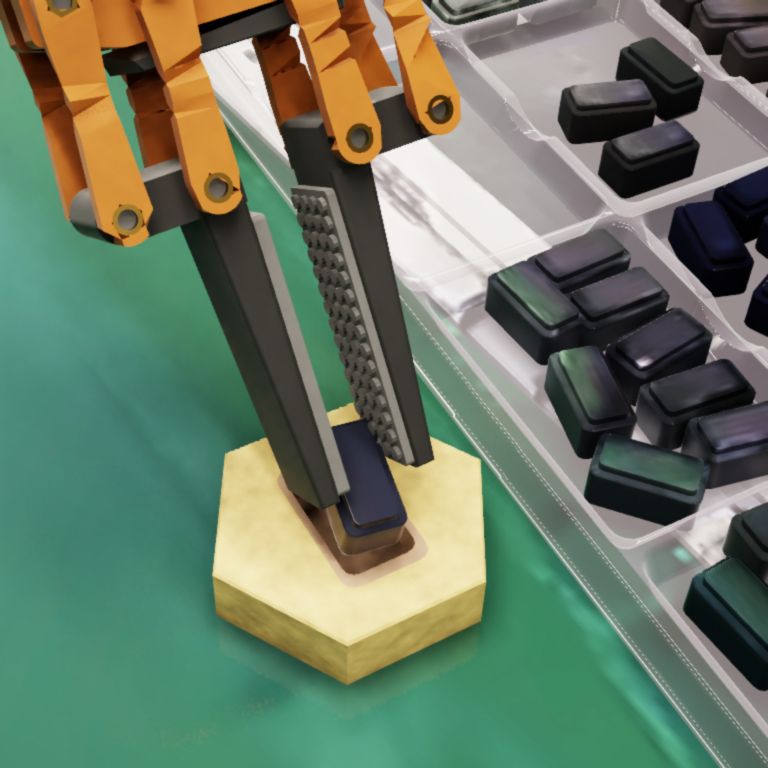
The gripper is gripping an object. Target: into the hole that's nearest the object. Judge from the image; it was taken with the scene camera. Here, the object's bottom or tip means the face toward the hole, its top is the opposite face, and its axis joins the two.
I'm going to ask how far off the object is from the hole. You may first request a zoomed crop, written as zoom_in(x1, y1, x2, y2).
zoom_in(260, 420, 470, 630)
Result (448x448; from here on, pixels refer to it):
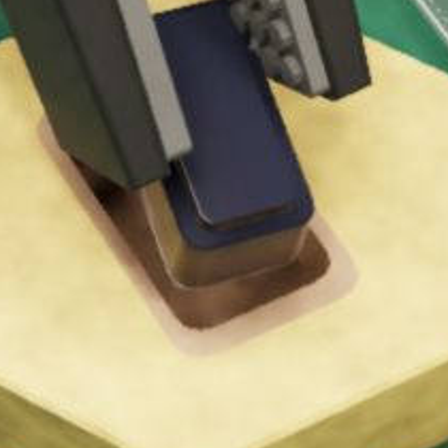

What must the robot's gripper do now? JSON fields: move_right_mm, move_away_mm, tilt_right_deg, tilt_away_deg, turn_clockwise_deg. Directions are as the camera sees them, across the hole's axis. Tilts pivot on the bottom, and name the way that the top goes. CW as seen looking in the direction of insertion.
{"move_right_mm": -0.4, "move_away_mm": 0.0, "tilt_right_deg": -7, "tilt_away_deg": 13, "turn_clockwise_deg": -9}

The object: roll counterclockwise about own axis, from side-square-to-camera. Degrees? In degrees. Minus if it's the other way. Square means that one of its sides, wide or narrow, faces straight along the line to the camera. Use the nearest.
34

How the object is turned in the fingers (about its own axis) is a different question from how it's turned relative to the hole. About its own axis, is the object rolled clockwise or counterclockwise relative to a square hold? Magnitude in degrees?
9° clockwise

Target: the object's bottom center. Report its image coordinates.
(198, 166)

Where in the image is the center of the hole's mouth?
(194, 200)

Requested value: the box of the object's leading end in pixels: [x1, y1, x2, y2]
[94, 40, 305, 297]

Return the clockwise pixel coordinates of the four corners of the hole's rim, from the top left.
(53, 133), (200, 72), (340, 270), (189, 338)

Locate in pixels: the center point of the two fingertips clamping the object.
(205, 88)

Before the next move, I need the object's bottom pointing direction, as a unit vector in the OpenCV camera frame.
[-0.14, 0.49, 0.86]

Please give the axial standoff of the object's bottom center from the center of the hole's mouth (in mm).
5.9

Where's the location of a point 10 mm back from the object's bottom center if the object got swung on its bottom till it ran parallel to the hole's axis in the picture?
(199, 106)

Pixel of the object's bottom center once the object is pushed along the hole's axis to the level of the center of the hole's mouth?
(198, 200)
